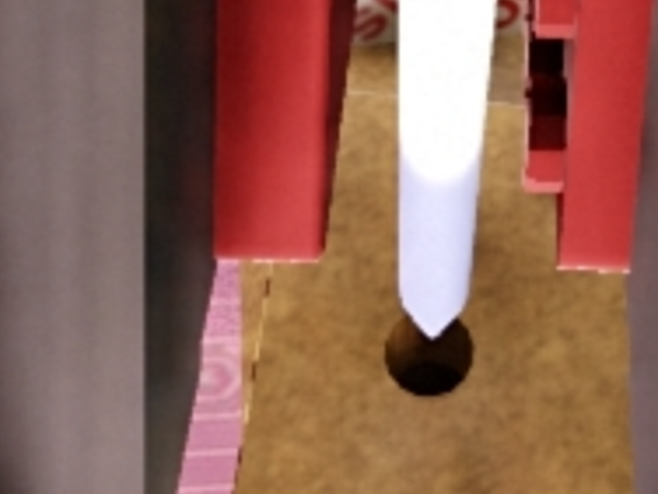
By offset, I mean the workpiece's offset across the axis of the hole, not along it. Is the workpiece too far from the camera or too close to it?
Too far from the camera, by 1.3 mm.
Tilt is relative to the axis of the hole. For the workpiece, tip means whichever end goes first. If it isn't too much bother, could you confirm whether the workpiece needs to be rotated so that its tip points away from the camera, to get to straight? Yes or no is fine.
No
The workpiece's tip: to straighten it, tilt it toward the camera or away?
Toward, by 8°.
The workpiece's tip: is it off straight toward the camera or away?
Away, by 8°.
